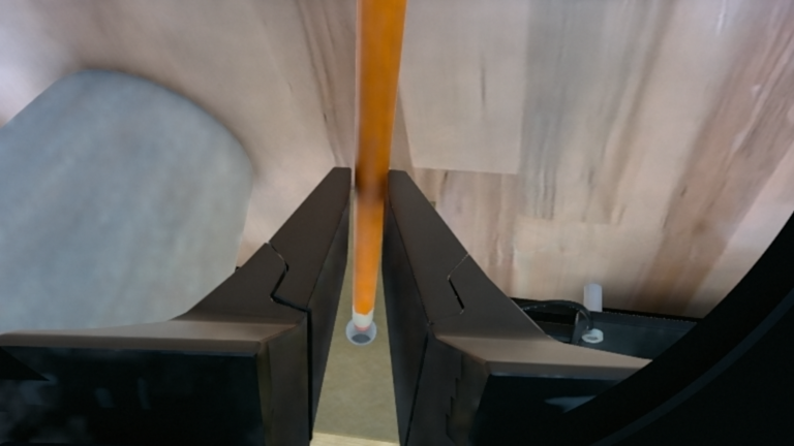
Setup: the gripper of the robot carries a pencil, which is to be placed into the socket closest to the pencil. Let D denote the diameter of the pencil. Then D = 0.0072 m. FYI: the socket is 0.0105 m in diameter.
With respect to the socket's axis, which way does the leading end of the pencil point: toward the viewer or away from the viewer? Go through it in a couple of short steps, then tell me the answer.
If it were straight, the pencil would be seen about 23° from end-on
It's seen about 18° from end-on
Its tail end leans 23 - 18 = 5° toward the viewer, so its leading end points away from the viewer
Answer: Away
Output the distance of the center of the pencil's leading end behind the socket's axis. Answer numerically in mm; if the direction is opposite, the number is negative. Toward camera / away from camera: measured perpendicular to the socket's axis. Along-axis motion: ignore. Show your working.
Leading end at (362, 323), socket at (361, 330)
Gap along the axis ≈ 11.4 mm
Pushed straight in, it lands at (361, 334)
Its miss has a component of 4.2 px toward the viewer
Scale that way ≈ 2.46 px/mm
Offset = 4.2 / 2.46 = 1.7 mm
Answer: -1.7
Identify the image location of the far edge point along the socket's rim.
(361, 317)
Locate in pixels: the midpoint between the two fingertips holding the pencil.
(369, 193)
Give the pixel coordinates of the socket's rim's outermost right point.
(374, 331)
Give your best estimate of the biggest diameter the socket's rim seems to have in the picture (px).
27
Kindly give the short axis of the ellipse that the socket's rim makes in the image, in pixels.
26
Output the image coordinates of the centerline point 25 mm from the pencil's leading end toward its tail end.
(363, 299)
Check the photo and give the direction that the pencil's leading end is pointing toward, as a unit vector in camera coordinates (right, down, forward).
[-0.07, 0.47, 0.88]
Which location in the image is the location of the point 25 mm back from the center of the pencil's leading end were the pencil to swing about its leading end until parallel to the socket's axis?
(363, 293)
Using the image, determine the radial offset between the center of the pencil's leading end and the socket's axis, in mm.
1.7
